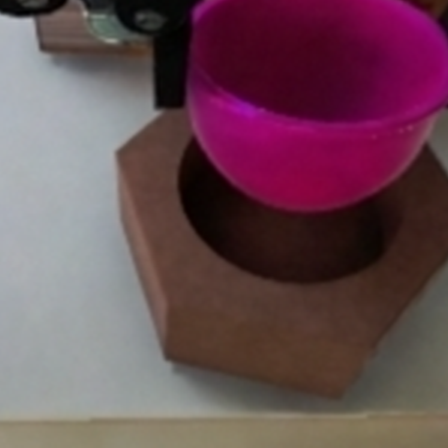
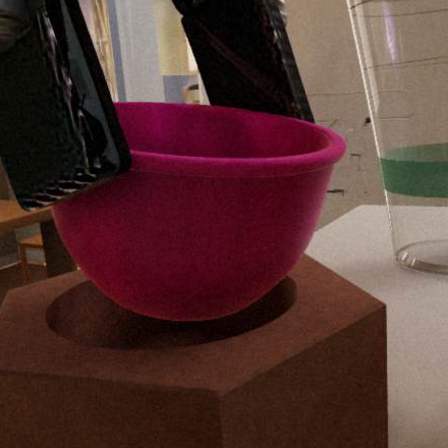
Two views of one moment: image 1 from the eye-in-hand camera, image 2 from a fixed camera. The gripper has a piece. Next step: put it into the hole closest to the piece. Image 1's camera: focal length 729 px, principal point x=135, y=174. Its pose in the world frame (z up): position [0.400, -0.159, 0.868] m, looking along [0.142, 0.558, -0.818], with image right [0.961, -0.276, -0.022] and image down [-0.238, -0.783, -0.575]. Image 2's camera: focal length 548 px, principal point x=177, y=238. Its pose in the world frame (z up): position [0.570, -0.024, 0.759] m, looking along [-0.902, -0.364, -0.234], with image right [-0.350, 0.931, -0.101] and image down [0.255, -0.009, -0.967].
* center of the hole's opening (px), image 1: x=289, y=182
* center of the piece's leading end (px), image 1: x=294, y=164
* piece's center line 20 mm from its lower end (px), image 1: x=306, y=98
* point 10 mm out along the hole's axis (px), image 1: x=296, y=158
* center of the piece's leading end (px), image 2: x=178, y=283
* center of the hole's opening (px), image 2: x=171, y=295
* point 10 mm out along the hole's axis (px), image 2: x=166, y=252
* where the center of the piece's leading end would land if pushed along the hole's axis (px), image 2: x=180, y=298
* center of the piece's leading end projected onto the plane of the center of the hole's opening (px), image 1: x=292, y=172
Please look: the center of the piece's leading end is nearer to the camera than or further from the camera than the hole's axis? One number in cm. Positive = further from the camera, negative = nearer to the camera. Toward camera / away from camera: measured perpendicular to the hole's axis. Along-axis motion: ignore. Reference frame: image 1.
0.3
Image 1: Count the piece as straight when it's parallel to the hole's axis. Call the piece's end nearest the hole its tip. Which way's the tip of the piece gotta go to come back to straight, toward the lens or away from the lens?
Away
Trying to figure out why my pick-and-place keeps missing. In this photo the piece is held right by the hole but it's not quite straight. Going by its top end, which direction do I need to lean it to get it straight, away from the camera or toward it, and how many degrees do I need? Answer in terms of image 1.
Toward the camera, 12.1°
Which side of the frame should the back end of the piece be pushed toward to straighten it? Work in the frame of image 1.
Right
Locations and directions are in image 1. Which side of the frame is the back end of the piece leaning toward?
Left
